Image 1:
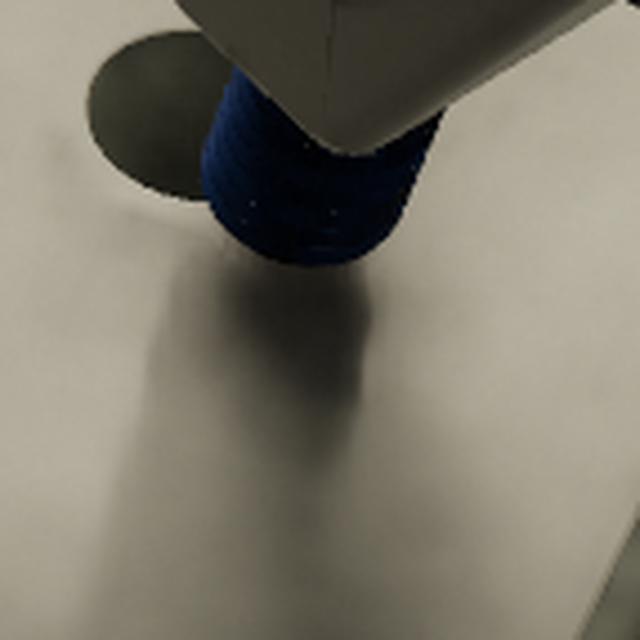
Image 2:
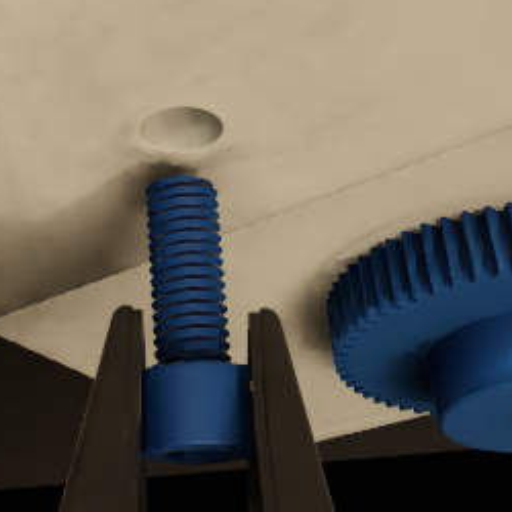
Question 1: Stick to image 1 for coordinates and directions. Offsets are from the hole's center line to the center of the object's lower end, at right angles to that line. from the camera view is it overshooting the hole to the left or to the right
to the right
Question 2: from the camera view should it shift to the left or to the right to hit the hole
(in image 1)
to the left
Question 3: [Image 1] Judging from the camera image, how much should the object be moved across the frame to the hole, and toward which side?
4 mm toward the left
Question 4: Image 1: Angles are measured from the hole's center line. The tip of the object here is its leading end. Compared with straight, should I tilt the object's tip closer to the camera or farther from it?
Closer to the camera.
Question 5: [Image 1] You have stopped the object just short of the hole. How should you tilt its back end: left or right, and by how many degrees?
Left, 7°
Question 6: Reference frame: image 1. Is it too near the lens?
Yes
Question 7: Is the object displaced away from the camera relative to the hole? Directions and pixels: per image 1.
No
